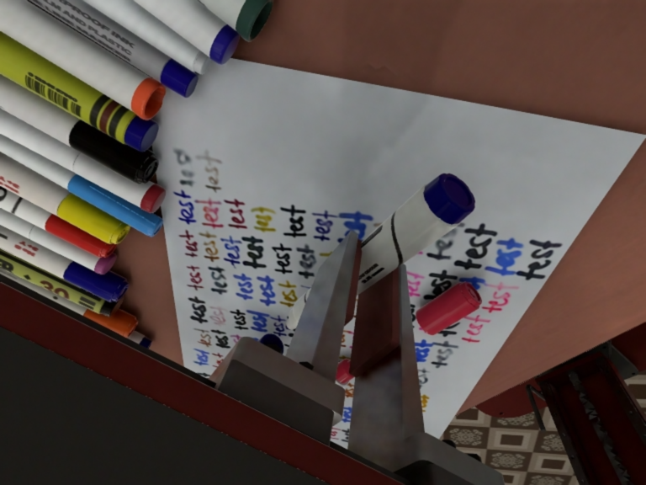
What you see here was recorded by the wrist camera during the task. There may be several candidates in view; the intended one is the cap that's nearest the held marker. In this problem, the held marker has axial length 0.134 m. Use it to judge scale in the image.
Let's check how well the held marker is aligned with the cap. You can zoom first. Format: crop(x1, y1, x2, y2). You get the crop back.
crop(250, 270, 350, 370)
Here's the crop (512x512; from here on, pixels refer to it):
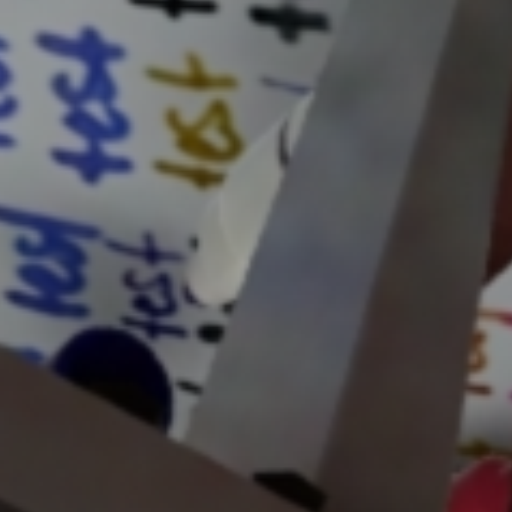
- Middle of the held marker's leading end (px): (188, 297)
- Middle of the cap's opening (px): (118, 388)
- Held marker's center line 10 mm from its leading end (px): (223, 269)
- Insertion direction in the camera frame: [-0.61, 0.58, 0.54]
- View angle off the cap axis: 41 degrees
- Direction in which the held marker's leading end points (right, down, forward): [-0.46, 0.48, 0.75]
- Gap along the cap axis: 16.4 mm
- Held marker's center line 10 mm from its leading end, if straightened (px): (238, 256)
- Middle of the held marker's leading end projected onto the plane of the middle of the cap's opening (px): (112, 360)
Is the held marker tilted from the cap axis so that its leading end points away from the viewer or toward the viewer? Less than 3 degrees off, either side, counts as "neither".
Away
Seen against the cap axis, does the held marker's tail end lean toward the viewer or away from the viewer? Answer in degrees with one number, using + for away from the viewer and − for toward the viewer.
-16
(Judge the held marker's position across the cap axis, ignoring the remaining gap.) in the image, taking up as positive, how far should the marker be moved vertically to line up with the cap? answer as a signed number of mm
-3.0 mm
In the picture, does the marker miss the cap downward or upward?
It misses upward in the picture.
